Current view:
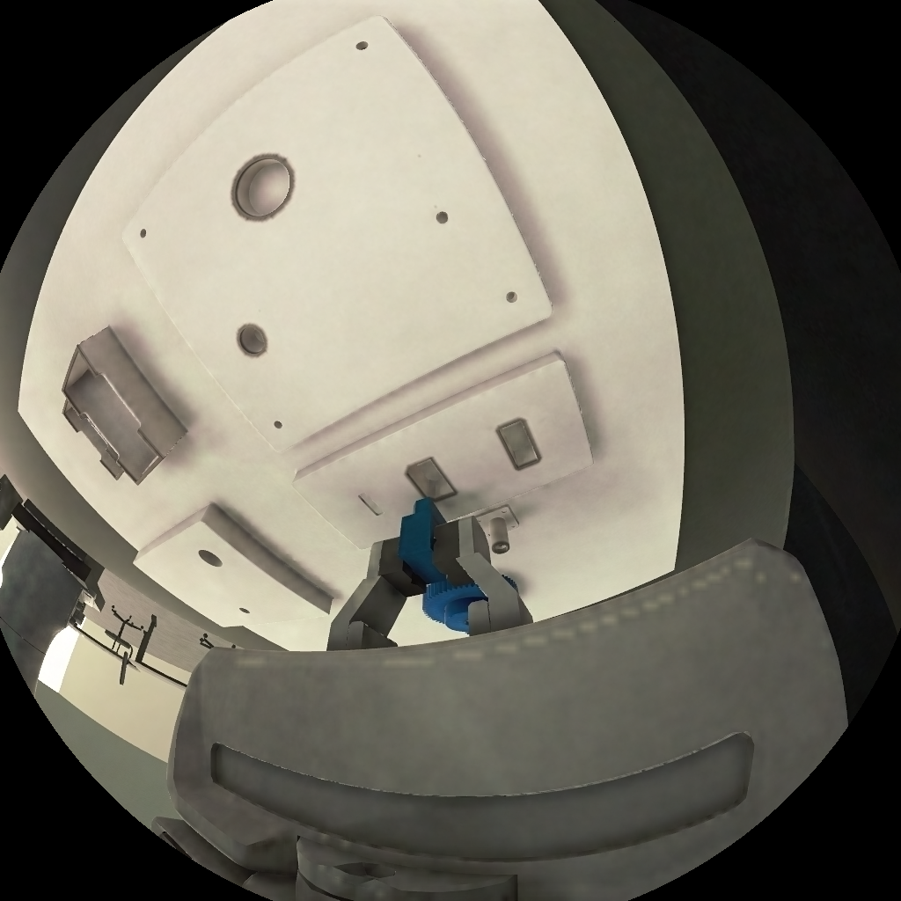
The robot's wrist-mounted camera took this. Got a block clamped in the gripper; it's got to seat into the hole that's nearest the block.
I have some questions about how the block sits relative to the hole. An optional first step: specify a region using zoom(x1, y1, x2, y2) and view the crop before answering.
zoom(340, 410, 540, 610)
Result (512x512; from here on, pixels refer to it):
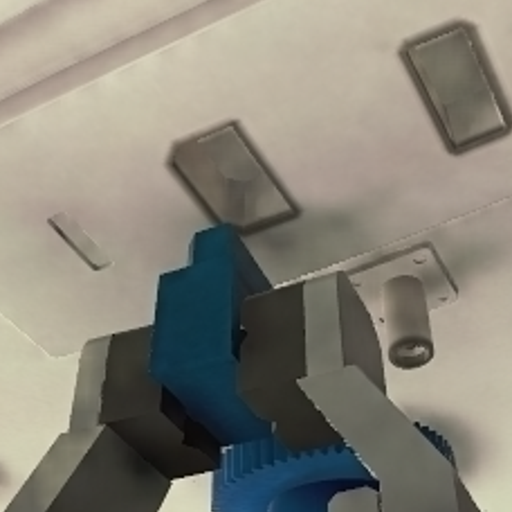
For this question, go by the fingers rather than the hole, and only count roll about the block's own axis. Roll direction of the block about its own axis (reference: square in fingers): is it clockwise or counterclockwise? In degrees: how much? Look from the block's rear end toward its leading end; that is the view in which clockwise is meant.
0.2 deg counterclockwise
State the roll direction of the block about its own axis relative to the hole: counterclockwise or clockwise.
Clockwise
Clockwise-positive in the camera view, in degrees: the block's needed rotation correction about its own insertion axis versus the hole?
-3.8°
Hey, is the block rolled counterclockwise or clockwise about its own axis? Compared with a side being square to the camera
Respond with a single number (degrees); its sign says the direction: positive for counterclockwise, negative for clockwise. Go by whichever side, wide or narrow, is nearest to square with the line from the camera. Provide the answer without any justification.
27.6
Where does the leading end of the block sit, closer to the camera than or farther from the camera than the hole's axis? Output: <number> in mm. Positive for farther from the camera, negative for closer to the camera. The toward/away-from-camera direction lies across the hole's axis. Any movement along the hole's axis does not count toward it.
10.7
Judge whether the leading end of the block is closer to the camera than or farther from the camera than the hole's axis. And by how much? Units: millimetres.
10.7 mm farther
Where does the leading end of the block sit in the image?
[230, 263]
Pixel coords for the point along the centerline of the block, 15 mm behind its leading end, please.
[227, 340]
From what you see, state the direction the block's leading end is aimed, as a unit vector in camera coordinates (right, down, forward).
[-0.01, -0.61, 0.80]
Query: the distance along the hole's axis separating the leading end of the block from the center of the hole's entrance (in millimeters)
6.5
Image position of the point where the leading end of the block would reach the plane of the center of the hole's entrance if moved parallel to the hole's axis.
[230, 233]
